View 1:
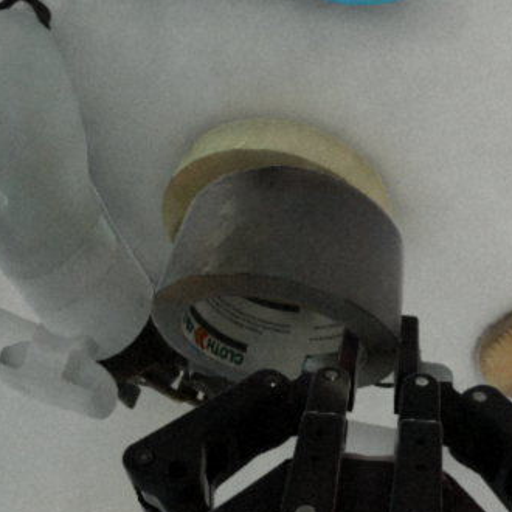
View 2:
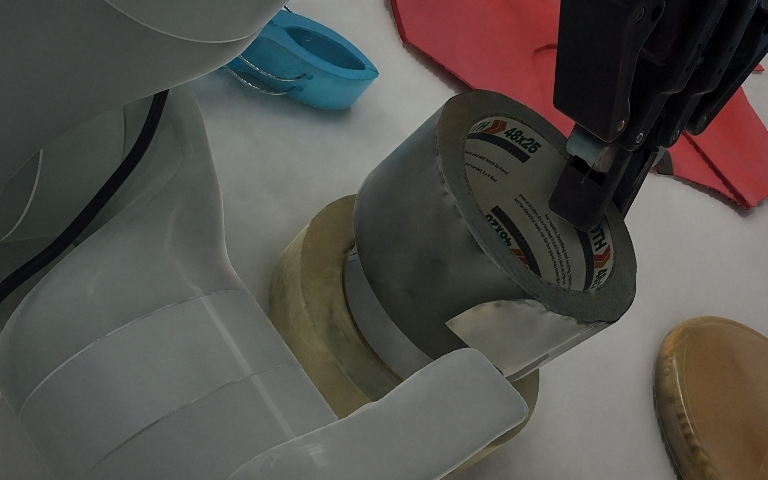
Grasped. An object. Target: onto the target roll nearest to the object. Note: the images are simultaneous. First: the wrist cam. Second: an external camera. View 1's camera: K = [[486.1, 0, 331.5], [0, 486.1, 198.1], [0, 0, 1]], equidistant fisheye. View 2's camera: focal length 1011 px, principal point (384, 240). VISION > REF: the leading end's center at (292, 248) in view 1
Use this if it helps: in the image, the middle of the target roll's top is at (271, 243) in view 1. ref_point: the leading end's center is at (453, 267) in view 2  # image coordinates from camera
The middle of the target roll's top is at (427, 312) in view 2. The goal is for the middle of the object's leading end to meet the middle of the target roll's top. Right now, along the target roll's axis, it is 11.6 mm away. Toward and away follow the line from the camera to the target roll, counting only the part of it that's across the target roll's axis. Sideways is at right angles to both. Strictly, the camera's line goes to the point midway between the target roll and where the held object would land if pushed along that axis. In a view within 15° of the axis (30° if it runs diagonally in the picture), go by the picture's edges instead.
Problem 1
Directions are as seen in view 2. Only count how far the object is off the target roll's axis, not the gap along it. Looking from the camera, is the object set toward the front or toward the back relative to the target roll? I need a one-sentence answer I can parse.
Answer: It is set toward the back.
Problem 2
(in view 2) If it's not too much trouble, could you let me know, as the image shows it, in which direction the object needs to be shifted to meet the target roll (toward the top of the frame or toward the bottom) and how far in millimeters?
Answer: Toward the bottom of the frame, 7 mm
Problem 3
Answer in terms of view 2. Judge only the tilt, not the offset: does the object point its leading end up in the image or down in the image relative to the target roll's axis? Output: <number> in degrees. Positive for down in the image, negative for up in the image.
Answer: -3.7
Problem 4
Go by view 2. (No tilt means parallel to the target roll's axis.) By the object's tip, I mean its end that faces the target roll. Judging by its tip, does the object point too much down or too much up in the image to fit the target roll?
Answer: up
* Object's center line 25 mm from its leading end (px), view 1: (282, 293)
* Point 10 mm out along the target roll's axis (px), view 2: (442, 298)
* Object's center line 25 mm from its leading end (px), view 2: (495, 235)
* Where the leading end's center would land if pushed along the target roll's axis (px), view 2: (436, 282)
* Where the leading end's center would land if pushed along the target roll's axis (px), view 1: (297, 229)
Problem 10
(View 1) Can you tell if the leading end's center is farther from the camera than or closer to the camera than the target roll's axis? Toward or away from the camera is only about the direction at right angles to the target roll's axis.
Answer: Closer
